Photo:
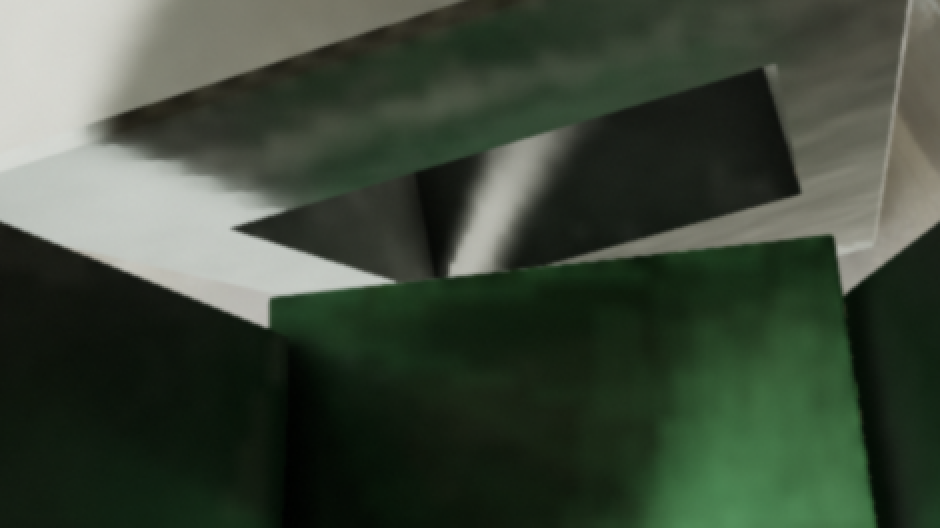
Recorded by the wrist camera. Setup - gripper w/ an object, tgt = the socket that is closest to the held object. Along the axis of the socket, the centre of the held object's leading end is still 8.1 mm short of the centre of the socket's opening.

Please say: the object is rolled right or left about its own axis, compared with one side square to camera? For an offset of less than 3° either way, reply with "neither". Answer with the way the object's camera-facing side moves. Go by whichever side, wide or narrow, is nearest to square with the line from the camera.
left
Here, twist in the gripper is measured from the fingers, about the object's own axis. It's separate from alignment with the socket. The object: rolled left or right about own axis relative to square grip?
left
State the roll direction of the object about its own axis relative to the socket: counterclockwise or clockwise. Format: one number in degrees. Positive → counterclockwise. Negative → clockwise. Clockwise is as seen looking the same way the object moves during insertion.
-3.9
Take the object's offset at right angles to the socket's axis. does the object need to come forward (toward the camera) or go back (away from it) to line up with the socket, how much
forward, 1.7 mm
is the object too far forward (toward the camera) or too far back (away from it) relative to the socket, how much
too far back, 1.7 mm
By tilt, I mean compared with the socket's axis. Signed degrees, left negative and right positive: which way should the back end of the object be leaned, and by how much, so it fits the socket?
+8.4°
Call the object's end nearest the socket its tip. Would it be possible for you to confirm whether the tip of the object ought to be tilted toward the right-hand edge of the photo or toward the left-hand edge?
It ought to be tilted toward the left-hand edge.
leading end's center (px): [589, 307]
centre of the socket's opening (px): [564, 208]
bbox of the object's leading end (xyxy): [267, 232, 834, 352]
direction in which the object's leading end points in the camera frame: [-0.08, -0.96, 0.28]
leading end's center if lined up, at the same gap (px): [587, 304]
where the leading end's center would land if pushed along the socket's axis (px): [567, 213]
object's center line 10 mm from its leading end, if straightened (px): [617, 431]
